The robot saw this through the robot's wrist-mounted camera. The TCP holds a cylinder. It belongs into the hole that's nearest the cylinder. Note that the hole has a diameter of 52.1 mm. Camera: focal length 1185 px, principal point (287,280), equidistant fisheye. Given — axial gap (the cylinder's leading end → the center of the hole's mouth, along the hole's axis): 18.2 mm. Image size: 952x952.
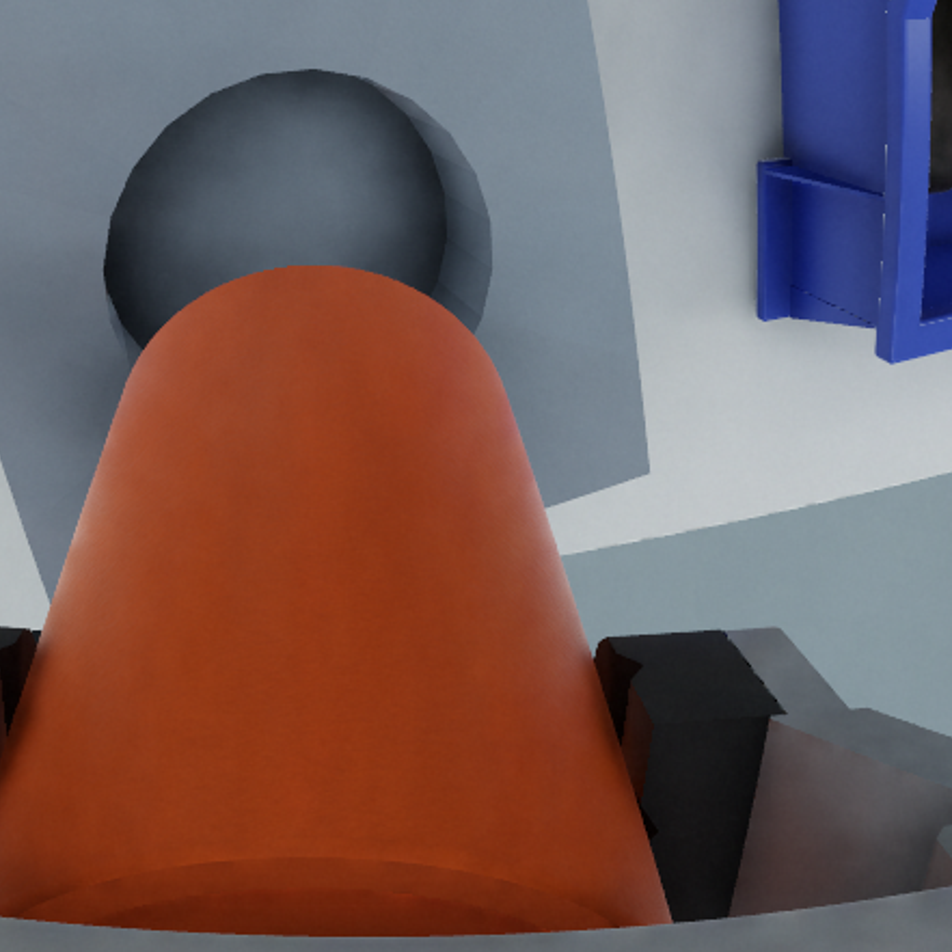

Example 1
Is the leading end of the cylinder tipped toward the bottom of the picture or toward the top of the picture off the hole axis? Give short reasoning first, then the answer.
Leading end at (314,451)
50 mm back along its center line: (312,724)
If it were straight, that would be at (437,676)
The difference has a component of 41.4 px toward the bottom of the picture
At about 9.48 px/mm, that's 41.4 / 9.48 = 4.4 mm
Its rear end leans asin(4.4 / 50) = 5° that way, so its leading end points toward the top of the picture
So: Up
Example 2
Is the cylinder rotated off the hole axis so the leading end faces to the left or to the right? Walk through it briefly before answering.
Leading end at (314,451)
50 mm back along its center line: (312,724)
If it were straight, that would be at (437,676)
The difference has a component of 120.5 px to the left
At about 11.54 px/mm, that's 120.5 / 11.54 = 10.4 mm
Its rear end leans asin(10.4 / 50) = 12° that way, so its leading end points to the right
So: Right
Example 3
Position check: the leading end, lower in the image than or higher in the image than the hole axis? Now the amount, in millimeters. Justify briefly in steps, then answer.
Leading end at (314,451), hole at (304,269)
Gap along the axis ≈ 18.2 mm
Pushed straight in, it lands at (286,399)
Its miss has a component of 128.7 px toward the bottom of the picture
Scale that way ≈ 7.14 px/mm
Offset = 128.7 / 7.14 = 18.0 mm
So: 18.0 mm lower
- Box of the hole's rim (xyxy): [105, 69, 493, 453]
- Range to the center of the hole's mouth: 15.6 cm
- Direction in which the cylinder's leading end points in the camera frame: [0.02, -0.34, 0.94]
